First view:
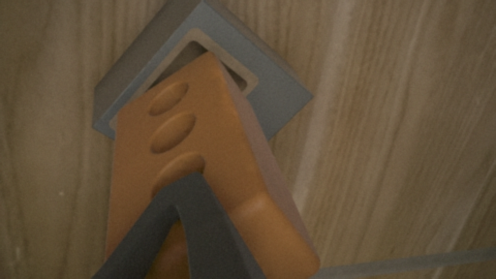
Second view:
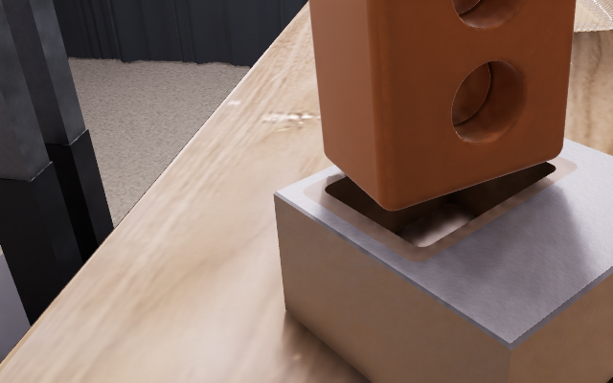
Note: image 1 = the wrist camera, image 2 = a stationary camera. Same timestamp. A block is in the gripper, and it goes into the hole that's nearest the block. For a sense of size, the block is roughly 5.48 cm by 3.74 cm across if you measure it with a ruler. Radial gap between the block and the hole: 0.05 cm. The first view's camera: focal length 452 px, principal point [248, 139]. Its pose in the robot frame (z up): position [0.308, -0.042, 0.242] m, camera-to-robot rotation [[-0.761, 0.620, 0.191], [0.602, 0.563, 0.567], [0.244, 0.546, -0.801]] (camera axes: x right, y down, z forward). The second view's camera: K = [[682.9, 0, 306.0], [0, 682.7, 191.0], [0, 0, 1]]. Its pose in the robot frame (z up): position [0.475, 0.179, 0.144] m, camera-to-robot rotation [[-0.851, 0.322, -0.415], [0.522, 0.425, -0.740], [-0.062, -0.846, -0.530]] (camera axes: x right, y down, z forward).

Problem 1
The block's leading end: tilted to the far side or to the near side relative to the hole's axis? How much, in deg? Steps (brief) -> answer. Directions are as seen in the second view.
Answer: If it were straight, the block would be seen about 60° from end-on
It's seen about 63° from end-on
Its tail end leans 63 - 60 = 3° to the far side, so its leading end points to the near side
Answer: 3 degrees to the near side

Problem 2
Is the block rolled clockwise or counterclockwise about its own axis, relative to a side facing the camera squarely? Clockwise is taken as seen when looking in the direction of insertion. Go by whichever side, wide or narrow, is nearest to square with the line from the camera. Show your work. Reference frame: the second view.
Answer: Across its leading end, its midline runs from [354, 186] to [518, 135]
Square to the camera, that would run from [344, 161] to [540, 158]
So it's rolled about 33° counterclockwise
Answer: Counterclockwise

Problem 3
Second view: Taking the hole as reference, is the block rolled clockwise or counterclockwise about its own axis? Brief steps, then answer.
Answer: Across its leading end, its midline runs from [354, 186] to [518, 135]
Matched to the hole, that would run from [368, 196] to [501, 128]
So it's rolled about 15° clockwise
Answer: Clockwise

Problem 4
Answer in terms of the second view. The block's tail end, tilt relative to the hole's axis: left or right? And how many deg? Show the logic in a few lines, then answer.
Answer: Leading end at [439, 160]
30 mm back along its center line: [438, 55]
If it were straight, that would be at [444, 56]
The difference has a component of 5.9 px left
At about 4.03 px/mm, that's 5.9 / 4.03 = 1.5 mm
Its tail end leans asin(1.5 / 30) = 3° that way, so its leading end points right
Answer: 3 degrees left

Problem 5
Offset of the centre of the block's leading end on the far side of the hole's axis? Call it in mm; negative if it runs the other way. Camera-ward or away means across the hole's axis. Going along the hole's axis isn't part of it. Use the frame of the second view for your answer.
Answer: 0.5
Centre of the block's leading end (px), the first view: [185, 107]
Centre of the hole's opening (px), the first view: [185, 102]
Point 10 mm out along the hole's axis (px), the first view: [187, 112]
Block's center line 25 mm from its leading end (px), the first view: [190, 133]
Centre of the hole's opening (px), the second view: [440, 178]
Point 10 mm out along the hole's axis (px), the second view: [442, 146]
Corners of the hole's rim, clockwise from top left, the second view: [320, 189], [455, 124], [560, 167], [421, 250]
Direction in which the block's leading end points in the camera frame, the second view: [0.10, 0.87, 0.49]
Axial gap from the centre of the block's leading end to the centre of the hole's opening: 5.5 mm
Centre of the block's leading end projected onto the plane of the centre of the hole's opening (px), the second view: [438, 177]
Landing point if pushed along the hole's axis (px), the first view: [183, 101]
